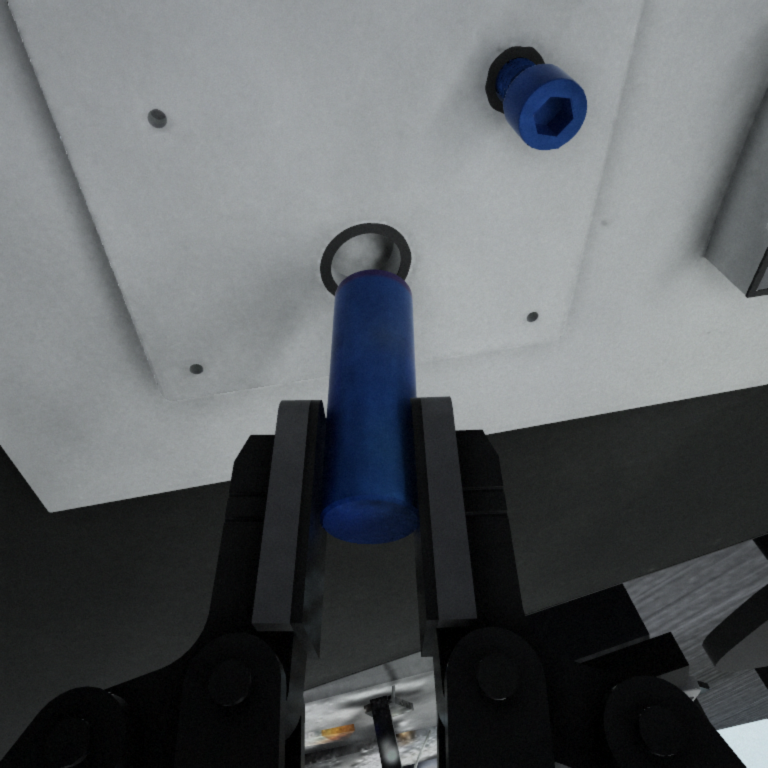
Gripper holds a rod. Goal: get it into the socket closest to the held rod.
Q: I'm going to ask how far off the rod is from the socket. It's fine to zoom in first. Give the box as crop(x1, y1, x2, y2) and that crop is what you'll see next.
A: crop(210, 160, 630, 580)
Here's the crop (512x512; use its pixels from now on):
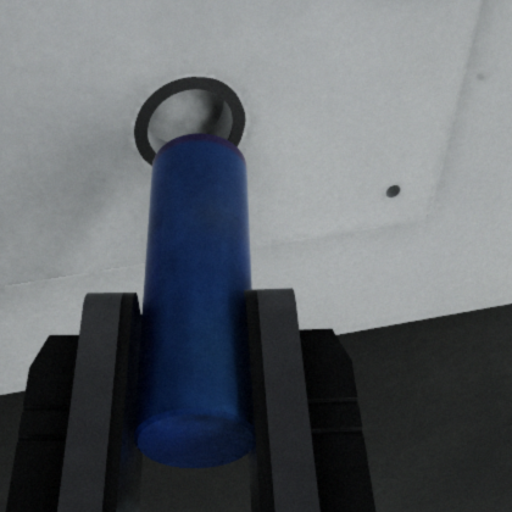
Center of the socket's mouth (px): [191, 129]
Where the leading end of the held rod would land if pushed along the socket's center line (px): [180, 111]
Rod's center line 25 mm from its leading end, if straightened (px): [232, 266]
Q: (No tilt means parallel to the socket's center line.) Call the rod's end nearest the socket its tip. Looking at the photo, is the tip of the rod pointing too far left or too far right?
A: It's pointing too far right.
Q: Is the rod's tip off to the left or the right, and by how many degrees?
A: The right, 13°
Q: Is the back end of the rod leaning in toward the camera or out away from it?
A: away
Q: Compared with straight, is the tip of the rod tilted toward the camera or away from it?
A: The tip is tilted 3° toward the camera.
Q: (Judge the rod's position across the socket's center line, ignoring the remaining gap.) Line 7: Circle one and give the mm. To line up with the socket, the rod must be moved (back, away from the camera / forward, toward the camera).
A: Back, away from the camera, 5 mm
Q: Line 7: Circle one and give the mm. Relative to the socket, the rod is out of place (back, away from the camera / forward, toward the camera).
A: Forward, toward the camera, 5 mm
